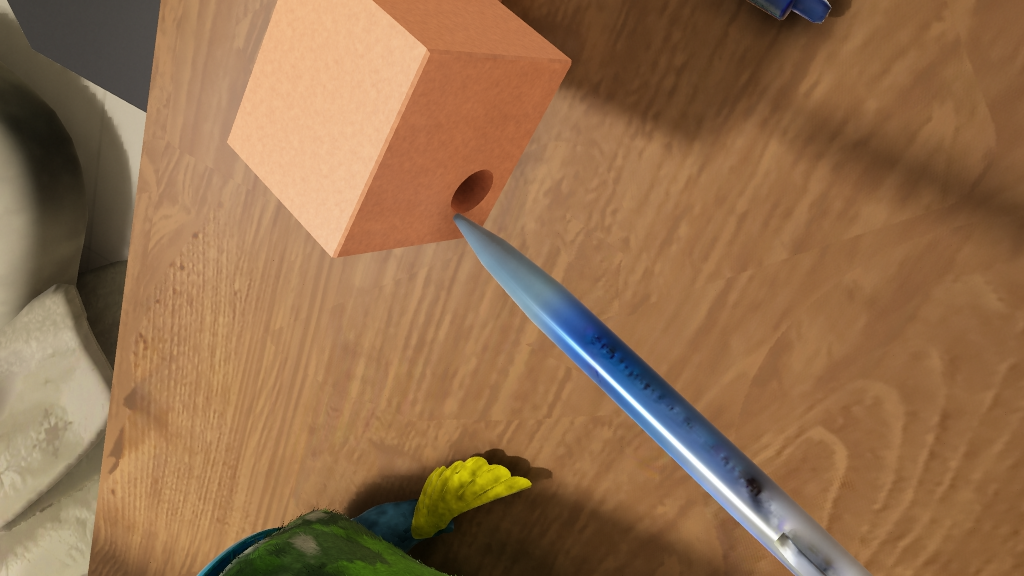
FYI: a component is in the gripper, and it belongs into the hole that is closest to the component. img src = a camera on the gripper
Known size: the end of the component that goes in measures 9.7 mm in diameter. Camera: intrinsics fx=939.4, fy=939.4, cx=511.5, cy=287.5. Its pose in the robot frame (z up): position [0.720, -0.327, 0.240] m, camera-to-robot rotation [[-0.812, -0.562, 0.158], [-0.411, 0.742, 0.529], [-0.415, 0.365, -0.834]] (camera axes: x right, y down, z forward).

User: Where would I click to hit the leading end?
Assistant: [456, 216]

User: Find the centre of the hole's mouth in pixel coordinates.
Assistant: [472, 191]

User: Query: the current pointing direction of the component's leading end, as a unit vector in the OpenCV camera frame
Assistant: [-0.65, -0.63, 0.42]

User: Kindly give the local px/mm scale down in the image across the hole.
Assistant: 4.5

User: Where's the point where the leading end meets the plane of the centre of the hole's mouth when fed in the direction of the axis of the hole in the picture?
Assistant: [449, 209]

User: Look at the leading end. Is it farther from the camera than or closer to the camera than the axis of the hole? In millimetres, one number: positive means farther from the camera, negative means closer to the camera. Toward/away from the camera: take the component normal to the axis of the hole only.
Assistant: -1.8

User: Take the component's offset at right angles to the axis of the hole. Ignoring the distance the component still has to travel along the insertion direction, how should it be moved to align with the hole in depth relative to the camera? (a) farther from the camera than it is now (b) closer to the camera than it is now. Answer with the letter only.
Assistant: a

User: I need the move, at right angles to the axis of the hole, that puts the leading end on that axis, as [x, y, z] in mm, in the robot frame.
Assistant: [-1.5, -4.3, -4.8]

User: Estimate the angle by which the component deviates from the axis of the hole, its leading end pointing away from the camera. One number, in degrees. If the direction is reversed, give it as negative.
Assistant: 1

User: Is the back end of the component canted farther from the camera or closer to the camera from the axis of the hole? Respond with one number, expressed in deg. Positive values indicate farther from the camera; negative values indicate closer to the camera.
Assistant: -1

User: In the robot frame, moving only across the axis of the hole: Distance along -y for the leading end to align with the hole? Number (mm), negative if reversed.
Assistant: 4.3

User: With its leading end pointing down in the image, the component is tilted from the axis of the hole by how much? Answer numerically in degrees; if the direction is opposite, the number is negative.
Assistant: 1

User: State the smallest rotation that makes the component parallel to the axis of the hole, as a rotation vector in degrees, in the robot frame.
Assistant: [0, -1, -1]
